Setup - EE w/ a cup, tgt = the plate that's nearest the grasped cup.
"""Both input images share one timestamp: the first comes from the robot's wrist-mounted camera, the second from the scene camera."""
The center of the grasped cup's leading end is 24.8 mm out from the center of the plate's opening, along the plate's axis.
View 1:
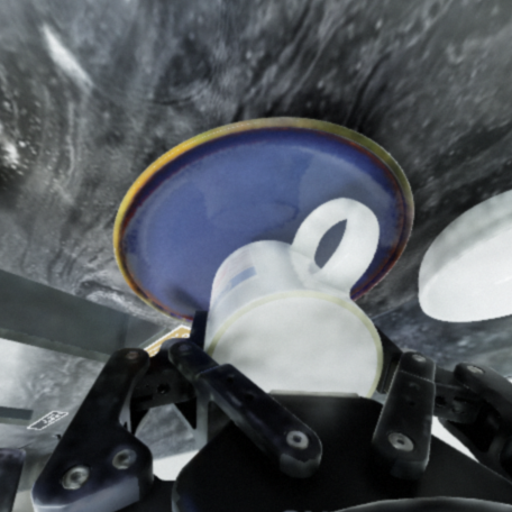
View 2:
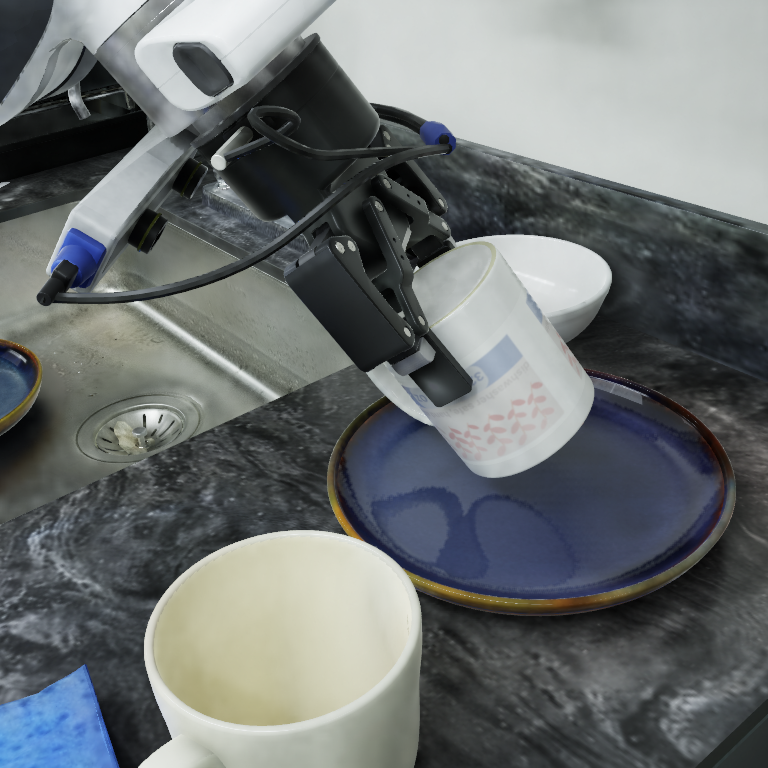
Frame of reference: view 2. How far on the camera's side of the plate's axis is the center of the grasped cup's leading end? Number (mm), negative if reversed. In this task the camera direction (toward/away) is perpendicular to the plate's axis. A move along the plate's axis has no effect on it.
-1.3

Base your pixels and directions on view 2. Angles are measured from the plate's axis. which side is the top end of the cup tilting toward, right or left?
left

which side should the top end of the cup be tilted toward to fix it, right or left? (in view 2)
right
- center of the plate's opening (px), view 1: (261, 267)
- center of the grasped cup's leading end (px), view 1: (266, 293)
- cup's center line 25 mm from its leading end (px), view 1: (271, 307)
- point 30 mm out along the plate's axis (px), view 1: (265, 298)
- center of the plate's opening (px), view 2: (525, 461)
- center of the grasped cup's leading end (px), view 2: (528, 423)
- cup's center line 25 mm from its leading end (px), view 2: (504, 390)
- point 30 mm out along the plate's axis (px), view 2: (526, 416)
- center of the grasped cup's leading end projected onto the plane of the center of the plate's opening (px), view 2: (528, 460)
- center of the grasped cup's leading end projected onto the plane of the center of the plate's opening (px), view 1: (262, 268)

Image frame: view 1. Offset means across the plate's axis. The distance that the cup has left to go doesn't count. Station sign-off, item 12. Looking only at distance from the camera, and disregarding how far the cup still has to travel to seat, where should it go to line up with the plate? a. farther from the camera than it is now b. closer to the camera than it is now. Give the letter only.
b

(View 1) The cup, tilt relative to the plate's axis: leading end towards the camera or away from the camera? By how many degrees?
32.2 degrees away
